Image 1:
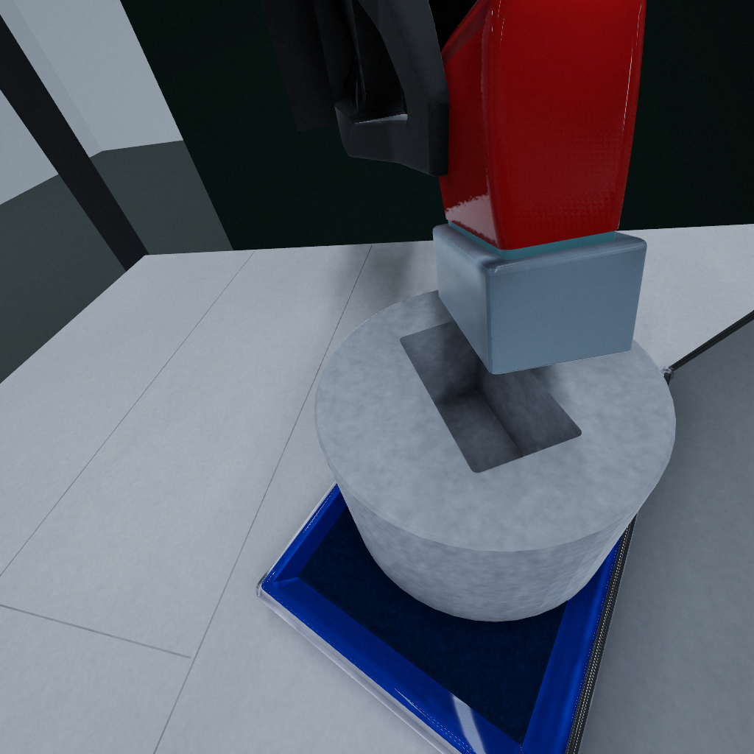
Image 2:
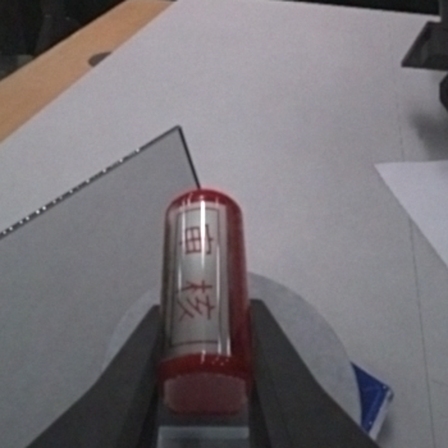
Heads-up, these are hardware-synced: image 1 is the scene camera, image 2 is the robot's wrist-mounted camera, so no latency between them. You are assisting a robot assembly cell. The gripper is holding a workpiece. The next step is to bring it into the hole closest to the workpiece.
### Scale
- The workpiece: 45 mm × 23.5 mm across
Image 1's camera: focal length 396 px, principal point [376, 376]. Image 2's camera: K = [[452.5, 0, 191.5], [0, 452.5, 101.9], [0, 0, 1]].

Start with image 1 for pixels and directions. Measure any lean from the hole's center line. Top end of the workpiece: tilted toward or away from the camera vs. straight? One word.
away

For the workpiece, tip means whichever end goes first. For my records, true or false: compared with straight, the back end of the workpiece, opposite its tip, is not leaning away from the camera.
False

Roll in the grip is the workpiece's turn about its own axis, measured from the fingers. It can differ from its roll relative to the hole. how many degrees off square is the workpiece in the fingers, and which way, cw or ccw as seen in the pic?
3° ccw

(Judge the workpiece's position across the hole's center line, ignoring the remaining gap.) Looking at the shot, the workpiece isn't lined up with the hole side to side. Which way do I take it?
Left

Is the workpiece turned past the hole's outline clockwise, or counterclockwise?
clockwise

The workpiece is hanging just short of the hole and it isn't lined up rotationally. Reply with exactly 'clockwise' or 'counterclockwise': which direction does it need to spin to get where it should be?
counterclockwise

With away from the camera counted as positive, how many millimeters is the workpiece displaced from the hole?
4 mm

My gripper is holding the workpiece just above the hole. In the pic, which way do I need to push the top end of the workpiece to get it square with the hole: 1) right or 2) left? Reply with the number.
1

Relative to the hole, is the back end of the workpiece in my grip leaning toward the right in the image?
No
